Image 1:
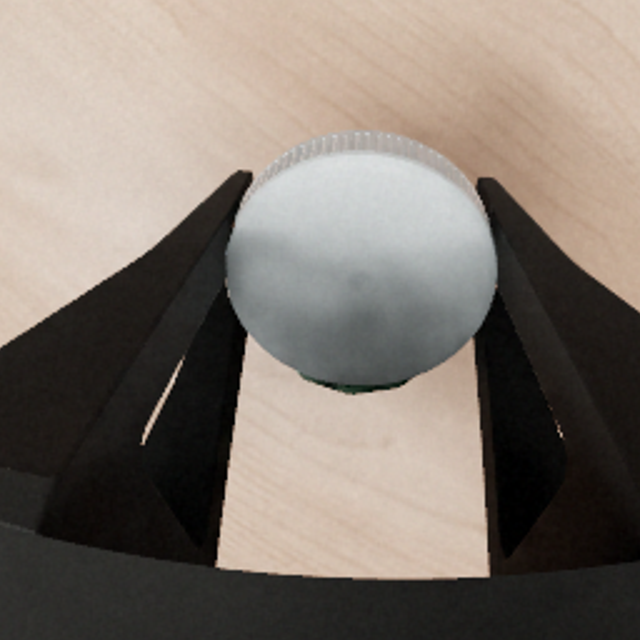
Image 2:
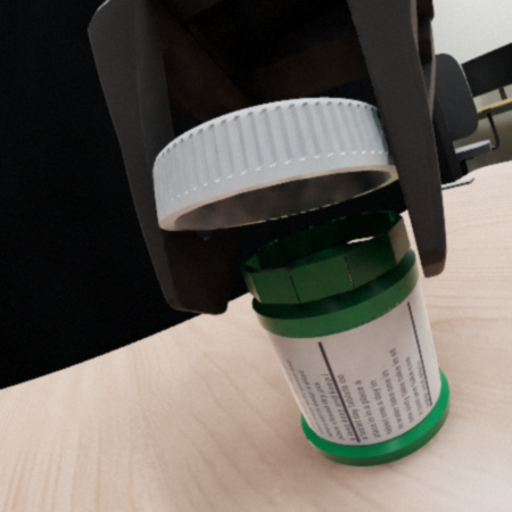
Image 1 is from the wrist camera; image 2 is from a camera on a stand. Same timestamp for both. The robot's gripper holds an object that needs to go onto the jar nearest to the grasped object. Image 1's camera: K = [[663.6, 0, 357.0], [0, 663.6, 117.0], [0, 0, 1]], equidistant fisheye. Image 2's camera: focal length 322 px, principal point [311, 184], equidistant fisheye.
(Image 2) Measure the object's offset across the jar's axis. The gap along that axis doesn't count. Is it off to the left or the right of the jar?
left
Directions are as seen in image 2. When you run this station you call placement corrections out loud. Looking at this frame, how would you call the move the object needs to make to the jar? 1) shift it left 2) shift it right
2
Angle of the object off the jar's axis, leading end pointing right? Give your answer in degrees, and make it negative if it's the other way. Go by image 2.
-4.9
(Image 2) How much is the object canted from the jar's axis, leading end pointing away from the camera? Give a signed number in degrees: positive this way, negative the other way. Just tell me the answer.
-11.8
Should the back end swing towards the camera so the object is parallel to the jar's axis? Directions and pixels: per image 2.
Yes
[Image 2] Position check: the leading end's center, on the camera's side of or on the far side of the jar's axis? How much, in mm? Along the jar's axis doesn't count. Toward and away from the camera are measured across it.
13 mm to the camera's side
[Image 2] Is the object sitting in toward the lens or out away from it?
in
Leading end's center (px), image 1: [361, 252]
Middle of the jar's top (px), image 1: [359, 309]
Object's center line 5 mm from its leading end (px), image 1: [361, 268]
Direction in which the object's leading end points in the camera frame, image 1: [0.03, -0.30, 0.95]
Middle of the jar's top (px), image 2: [320, 237]
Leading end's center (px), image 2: [283, 205]
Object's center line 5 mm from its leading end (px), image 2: [277, 176]
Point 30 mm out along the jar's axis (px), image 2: [276, 101]
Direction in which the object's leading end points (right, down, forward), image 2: [0.23, 0.96, -0.18]
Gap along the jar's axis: 10 mm
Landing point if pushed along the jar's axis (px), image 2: [301, 258]
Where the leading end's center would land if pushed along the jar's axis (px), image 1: [361, 236]
